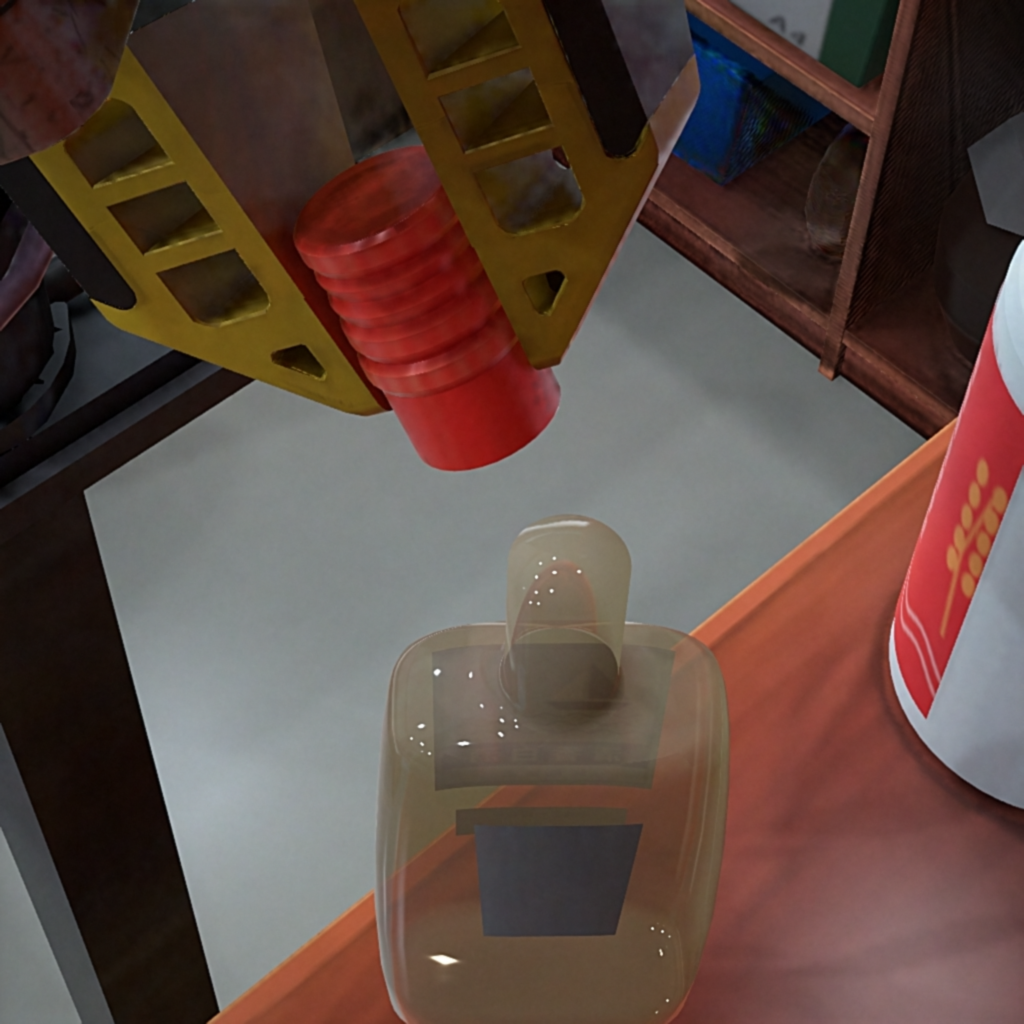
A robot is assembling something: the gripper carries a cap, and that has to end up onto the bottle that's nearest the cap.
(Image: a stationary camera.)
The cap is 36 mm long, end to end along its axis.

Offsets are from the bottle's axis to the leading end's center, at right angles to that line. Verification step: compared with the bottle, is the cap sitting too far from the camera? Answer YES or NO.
NO

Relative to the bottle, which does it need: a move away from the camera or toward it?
away

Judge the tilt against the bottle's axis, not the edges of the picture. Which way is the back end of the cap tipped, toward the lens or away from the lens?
Away from the lens

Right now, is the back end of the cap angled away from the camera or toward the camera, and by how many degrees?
Away from the camera, 15 degrees

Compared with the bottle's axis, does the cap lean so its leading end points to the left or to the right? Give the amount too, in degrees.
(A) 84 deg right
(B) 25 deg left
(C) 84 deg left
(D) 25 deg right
D

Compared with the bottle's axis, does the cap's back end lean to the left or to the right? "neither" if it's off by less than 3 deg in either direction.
Left

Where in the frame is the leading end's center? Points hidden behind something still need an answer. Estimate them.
(489, 421)

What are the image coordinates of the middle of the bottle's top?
(569, 564)

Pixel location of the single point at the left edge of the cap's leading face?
(418, 444)

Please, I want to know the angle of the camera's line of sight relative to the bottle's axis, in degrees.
35

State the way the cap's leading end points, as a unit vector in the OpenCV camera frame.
[0.38, 0.73, 0.57]

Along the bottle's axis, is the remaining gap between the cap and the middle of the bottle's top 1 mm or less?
No

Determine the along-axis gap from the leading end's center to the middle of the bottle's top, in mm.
37.7

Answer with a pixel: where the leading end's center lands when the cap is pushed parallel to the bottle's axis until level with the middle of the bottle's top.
(486, 582)
